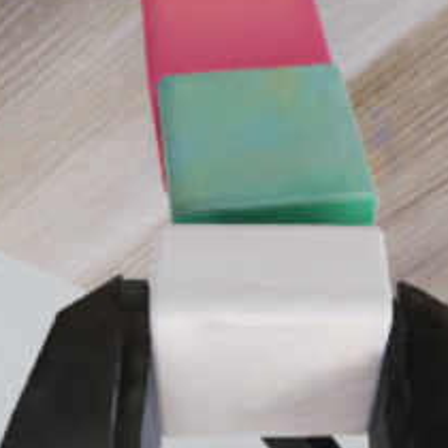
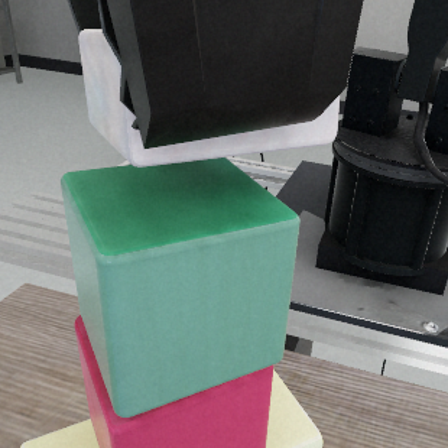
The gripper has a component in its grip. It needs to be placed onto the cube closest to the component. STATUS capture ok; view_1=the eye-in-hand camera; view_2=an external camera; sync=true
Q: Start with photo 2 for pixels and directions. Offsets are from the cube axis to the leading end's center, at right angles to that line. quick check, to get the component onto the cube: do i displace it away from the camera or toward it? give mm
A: toward the camera, 5 mm
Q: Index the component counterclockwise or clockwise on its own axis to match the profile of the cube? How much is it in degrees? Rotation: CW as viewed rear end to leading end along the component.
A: Counterclockwise, 1°
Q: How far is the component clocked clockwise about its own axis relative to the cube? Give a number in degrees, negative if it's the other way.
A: 1
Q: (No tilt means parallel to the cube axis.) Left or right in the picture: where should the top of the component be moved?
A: Right
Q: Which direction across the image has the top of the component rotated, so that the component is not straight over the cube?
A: Left
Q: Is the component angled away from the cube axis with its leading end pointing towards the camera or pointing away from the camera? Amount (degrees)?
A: Towards, 6°
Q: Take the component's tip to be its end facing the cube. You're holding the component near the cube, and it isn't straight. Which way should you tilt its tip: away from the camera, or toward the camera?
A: away
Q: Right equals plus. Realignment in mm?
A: -5 mm
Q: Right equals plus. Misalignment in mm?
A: 5 mm
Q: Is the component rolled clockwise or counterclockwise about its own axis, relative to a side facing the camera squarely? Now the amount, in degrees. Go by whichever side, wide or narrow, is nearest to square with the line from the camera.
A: Counterclockwise, 21°
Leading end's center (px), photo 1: [266, 289]
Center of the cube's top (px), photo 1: [276, 270]
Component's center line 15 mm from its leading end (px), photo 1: [268, 382]
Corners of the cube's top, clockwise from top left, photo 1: [170, 214], [382, 195], [364, 317], [182, 337]
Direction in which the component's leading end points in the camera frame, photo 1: [-0.06, -0.74, 0.66]
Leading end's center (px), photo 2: [206, 135]
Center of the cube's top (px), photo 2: [175, 192]
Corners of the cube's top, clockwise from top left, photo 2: [57, 170], [223, 151], [306, 216], [96, 259]
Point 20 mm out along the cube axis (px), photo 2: [171, 58]
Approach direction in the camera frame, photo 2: [-0.08, 0.88, 0.48]
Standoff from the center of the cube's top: 8 mm
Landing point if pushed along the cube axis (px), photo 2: [206, 181]
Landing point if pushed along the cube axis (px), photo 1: [259, 246]
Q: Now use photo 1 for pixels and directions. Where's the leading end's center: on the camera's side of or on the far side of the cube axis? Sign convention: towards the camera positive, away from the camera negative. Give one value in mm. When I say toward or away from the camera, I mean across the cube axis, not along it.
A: 6
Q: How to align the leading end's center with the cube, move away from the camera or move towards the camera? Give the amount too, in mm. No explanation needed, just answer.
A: Away, 6 mm
